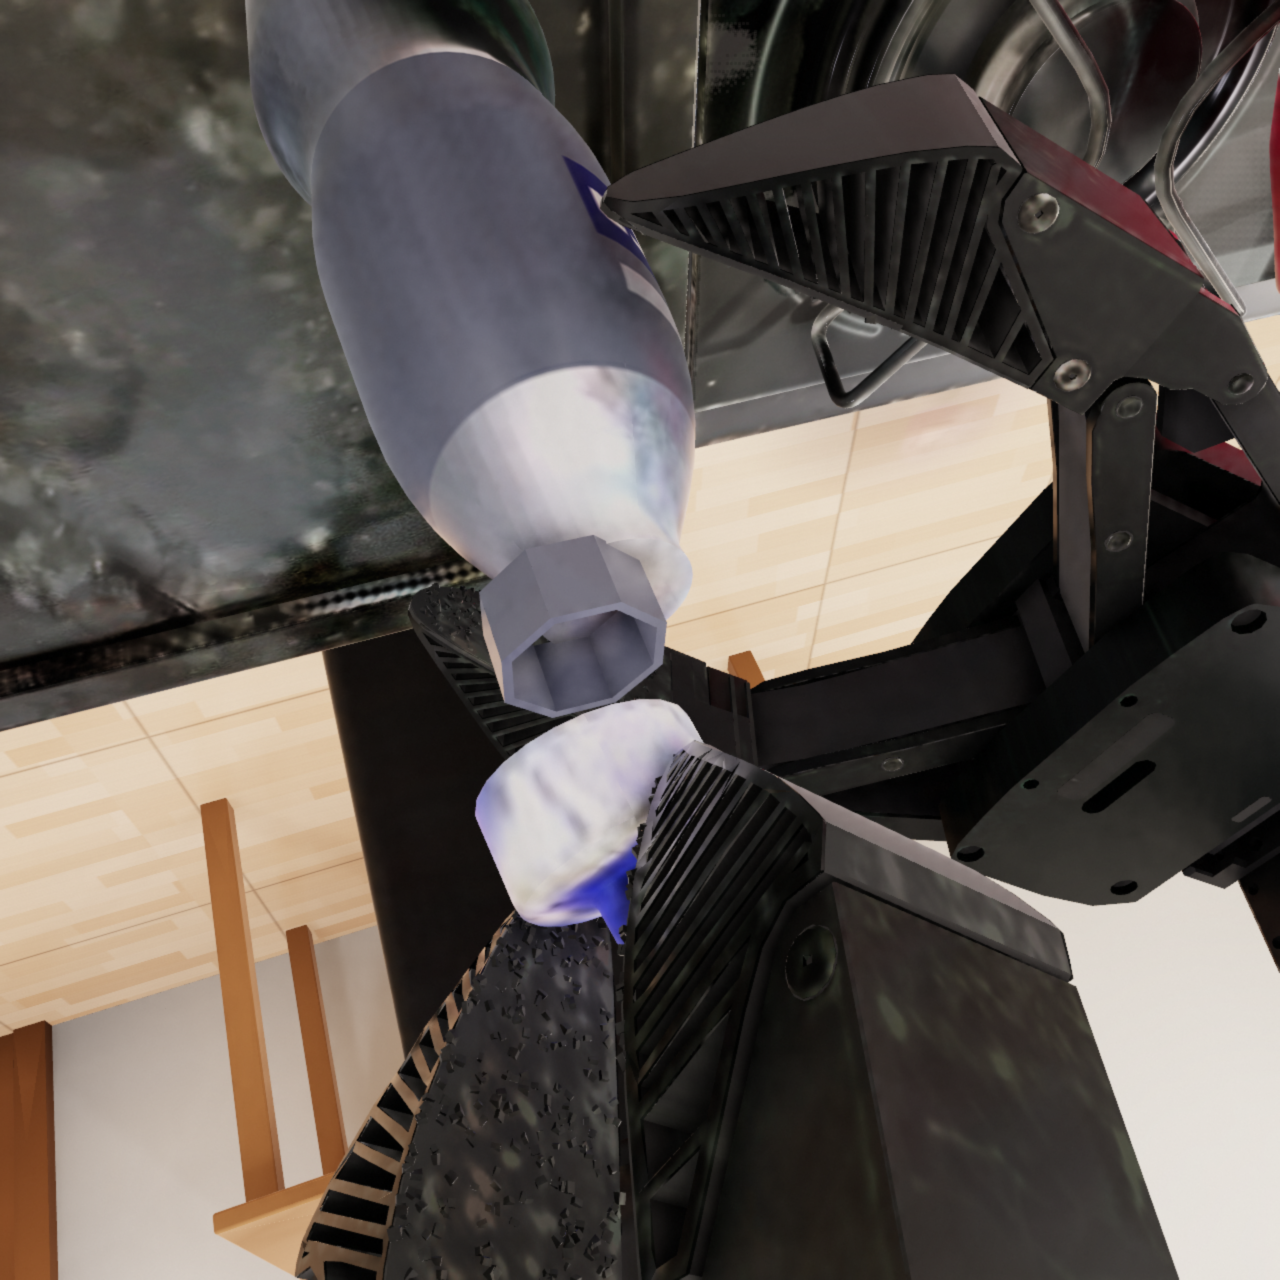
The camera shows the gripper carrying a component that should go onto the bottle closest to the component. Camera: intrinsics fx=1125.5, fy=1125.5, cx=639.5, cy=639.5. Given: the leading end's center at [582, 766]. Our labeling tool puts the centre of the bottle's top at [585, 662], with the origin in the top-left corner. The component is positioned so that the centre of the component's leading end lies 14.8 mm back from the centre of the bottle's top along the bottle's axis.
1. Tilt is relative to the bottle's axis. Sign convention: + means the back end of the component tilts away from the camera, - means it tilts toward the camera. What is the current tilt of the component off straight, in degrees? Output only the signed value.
+6
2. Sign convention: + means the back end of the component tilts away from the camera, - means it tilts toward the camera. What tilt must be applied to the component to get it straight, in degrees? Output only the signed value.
-6
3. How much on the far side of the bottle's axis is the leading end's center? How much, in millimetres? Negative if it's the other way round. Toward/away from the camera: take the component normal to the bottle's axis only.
0.2
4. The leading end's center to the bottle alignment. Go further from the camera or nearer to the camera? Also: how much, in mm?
0.2 mm nearer
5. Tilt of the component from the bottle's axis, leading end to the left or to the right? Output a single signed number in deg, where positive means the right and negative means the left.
-6
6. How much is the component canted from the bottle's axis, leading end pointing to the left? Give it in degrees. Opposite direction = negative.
6
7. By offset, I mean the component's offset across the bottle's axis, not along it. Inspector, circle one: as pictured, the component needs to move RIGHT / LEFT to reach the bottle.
Right
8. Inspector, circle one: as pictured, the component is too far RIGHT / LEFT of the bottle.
Left
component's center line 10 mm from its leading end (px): [615, 832]
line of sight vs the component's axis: 67°
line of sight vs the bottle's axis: 56°
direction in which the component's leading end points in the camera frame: [-0.43, -0.78, 0.46]
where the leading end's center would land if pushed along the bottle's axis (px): [551, 676]
